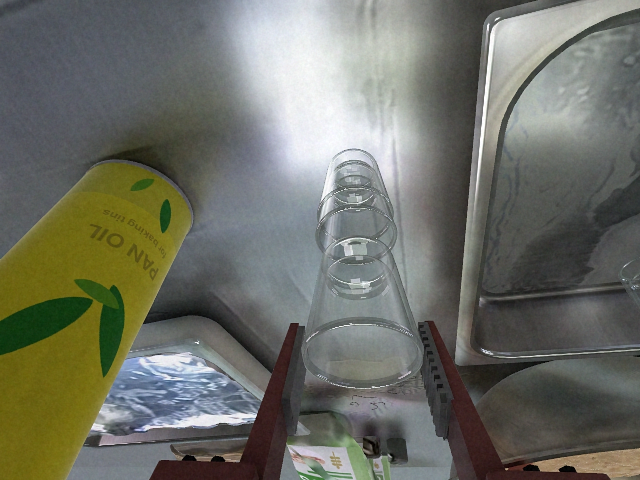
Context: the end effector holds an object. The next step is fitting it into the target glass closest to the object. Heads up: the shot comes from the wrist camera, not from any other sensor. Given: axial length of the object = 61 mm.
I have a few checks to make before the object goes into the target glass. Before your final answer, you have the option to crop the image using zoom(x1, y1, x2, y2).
zoom(180, 120, 480, 420)
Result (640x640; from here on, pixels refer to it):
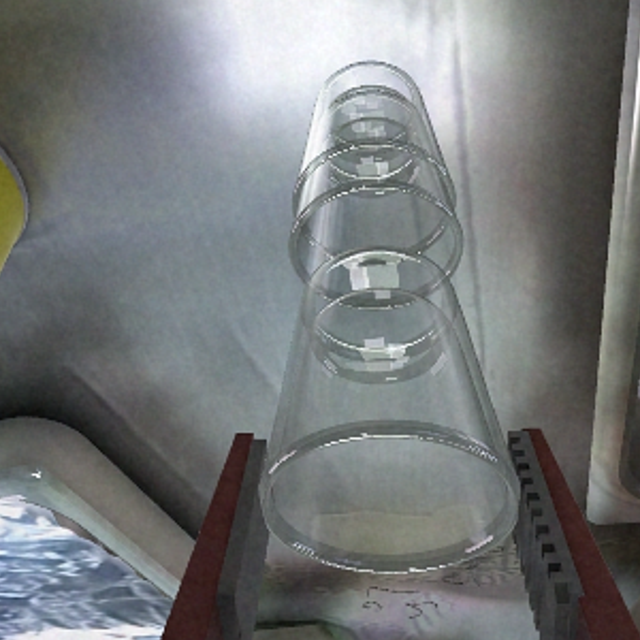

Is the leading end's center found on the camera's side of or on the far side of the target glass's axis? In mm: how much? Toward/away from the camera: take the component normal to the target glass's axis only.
7.9 mm to the camera's side
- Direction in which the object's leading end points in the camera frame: [0.05, -0.64, 0.77]
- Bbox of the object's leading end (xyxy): [301, 242, 454, 353]
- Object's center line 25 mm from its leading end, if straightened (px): (381, 380)
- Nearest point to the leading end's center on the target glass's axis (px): (378, 321)
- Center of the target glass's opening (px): (375, 253)
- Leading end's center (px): (377, 301)
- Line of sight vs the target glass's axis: 44°
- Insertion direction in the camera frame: [0.05, -0.69, 0.72]

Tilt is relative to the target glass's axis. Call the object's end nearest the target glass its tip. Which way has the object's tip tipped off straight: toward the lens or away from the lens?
Away from the lens, by 5°.

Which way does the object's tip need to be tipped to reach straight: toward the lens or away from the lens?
Toward the lens, by 5°.

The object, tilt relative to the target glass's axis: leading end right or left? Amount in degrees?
0°
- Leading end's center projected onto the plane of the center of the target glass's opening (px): (374, 234)
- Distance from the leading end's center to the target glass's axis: 7.9 mm
